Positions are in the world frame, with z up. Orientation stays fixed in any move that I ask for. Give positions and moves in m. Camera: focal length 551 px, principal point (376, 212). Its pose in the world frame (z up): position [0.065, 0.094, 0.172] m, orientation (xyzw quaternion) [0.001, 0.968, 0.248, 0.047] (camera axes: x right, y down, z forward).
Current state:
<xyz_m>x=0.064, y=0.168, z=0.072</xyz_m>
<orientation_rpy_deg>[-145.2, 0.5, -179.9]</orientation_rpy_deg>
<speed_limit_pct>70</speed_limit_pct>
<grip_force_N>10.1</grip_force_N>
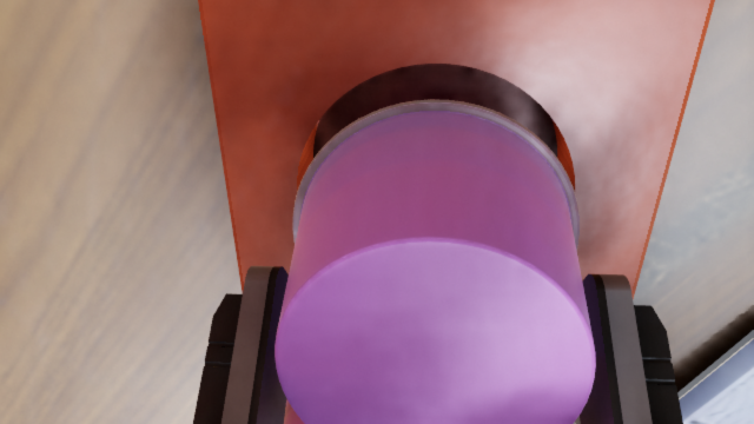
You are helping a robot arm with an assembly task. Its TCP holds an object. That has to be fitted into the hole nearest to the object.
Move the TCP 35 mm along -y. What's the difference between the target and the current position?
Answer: x=0.000, y=-0.035, z=0.000

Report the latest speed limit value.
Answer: 70%

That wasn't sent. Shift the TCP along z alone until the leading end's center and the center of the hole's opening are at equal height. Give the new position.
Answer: x=0.064, y=0.168, z=0.061
